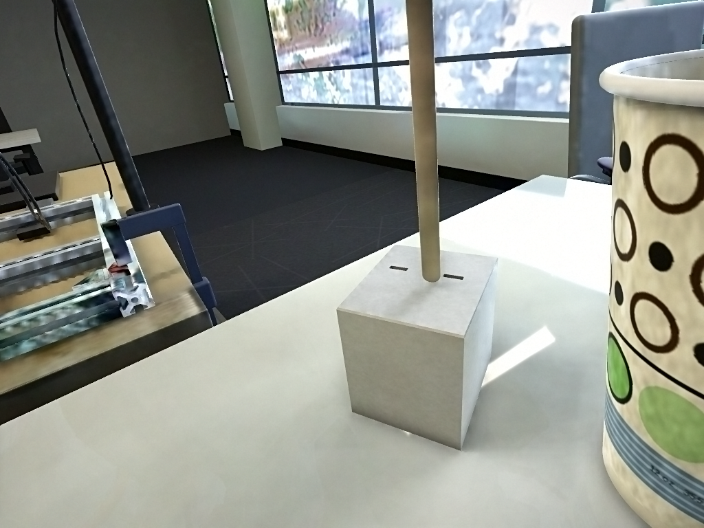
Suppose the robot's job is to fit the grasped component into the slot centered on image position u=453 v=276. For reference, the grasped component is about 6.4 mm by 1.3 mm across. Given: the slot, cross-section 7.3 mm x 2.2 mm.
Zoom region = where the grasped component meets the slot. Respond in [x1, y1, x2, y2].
[370, 210, 480, 320]
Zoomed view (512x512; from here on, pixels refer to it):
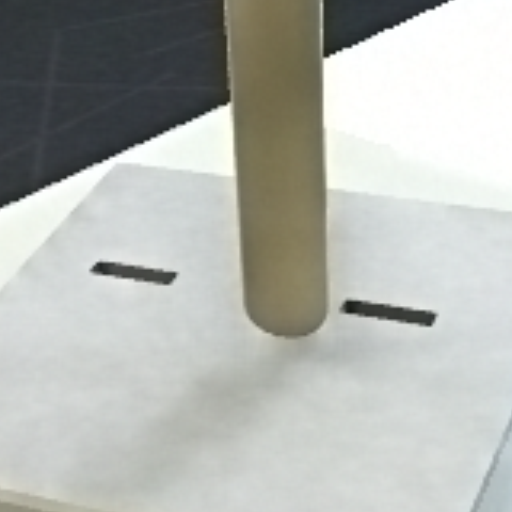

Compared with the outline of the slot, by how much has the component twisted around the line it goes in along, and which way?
Anticlockwise, 10°.

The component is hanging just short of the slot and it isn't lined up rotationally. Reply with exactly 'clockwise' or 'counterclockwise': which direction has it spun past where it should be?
counterclockwise

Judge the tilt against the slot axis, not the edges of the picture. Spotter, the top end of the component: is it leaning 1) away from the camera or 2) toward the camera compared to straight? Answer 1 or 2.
2

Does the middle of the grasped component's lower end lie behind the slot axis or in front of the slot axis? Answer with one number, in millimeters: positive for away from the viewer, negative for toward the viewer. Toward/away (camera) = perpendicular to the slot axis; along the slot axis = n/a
-5.3

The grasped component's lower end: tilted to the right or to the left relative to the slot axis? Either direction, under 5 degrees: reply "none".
none

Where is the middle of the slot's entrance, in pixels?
(388, 312)

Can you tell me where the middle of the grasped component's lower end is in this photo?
(287, 334)

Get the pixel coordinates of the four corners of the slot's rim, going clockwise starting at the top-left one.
(345, 298), (439, 312), (431, 326), (337, 312)

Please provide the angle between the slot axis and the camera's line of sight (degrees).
59 degrees

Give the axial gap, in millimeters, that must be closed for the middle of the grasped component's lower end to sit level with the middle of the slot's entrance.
1.2 mm

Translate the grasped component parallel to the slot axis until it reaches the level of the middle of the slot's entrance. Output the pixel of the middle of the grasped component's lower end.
(288, 347)

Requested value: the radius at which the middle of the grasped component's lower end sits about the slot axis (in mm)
9.2 mm
